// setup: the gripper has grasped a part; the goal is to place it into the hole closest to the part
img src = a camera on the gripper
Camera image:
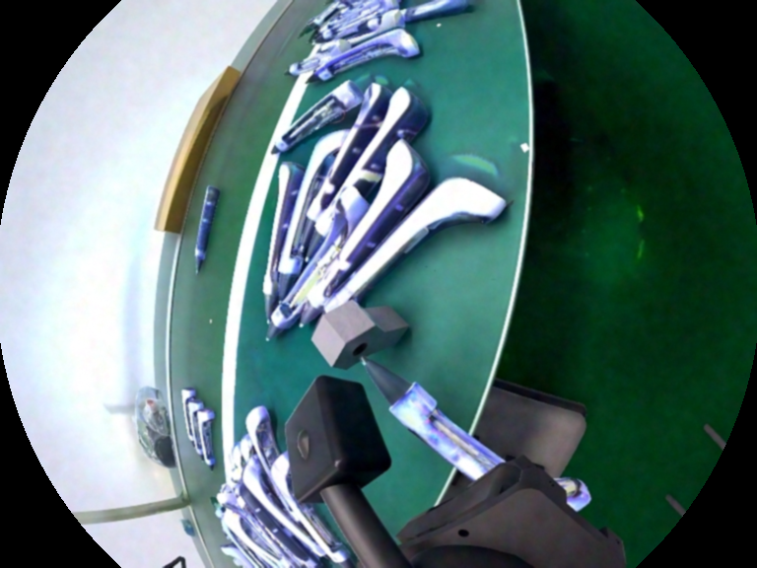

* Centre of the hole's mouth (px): (359, 349)
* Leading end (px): (360, 356)
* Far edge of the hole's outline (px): (362, 352)
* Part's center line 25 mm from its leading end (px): (392, 385)
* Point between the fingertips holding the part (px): (515, 470)
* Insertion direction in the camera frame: [-0.63, -0.61, 0.48]
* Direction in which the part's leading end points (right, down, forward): [-0.74, -0.61, 0.29]
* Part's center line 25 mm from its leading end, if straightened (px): (388, 388)
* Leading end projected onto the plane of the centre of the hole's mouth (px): (356, 352)

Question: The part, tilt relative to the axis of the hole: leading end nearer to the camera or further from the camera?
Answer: Nearer
